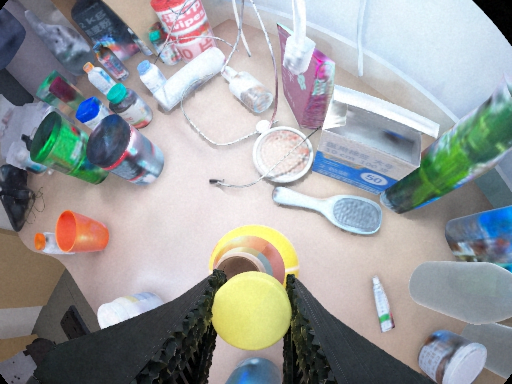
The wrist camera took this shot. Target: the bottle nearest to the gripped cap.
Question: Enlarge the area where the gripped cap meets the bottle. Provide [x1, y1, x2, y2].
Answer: [180, 190, 350, 360]
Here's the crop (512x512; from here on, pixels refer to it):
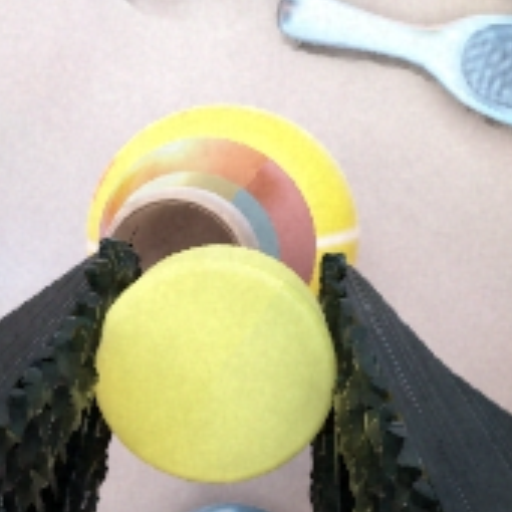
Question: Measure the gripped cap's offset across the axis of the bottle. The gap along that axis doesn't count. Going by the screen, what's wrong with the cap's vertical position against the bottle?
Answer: It's low
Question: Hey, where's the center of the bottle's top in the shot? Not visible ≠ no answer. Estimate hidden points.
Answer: (173, 270)
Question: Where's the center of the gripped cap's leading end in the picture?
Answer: (221, 347)
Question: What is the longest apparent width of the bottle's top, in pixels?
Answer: 155
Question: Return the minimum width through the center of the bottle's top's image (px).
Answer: 147
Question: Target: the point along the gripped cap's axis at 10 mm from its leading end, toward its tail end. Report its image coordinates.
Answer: (215, 365)
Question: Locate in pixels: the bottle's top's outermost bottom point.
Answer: (173, 344)
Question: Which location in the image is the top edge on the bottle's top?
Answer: (173, 193)
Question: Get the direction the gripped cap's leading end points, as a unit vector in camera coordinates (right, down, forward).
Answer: [0.06, 0.29, 0.96]
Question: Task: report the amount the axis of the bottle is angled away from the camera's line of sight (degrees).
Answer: 15
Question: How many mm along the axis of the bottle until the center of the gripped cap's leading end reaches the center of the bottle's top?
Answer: Can't tell exactly when looking along the axis: roughly 5 to 17 mm. A look from the side would settle it.
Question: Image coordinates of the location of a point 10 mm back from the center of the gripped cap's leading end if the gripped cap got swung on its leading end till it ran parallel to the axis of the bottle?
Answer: (210, 367)
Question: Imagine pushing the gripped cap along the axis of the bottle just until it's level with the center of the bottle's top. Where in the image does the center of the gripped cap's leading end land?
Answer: (230, 329)
